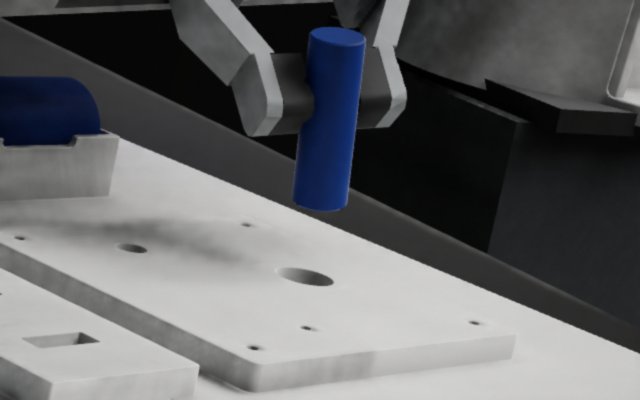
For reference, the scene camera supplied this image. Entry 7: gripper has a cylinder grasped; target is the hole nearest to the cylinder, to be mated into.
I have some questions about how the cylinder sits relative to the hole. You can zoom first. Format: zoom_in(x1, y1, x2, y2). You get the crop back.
zoom_in(120, 0, 510, 390)
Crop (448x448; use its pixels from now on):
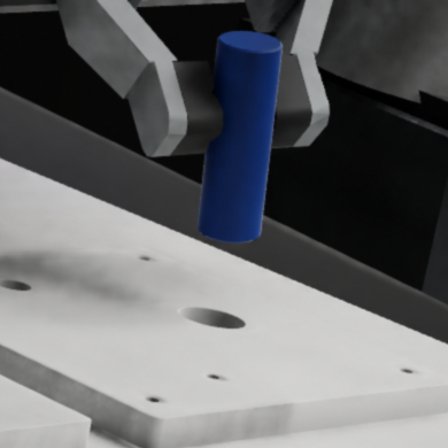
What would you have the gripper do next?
Swing the cylinder's tail end 5.1 degrees right and 8.9 degrees to the far side, pivoting on its leading end. Then guide it straight in.
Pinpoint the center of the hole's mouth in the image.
(211, 317)
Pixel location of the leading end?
(228, 231)
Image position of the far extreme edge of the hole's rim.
(213, 309)
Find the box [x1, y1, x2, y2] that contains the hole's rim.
[178, 306, 244, 328]
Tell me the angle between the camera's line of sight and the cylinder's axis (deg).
68.6
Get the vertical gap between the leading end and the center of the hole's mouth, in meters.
0.0219
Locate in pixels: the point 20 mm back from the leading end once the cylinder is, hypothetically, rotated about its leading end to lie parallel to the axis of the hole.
(245, 152)
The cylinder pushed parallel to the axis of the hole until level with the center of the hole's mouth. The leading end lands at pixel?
(210, 316)
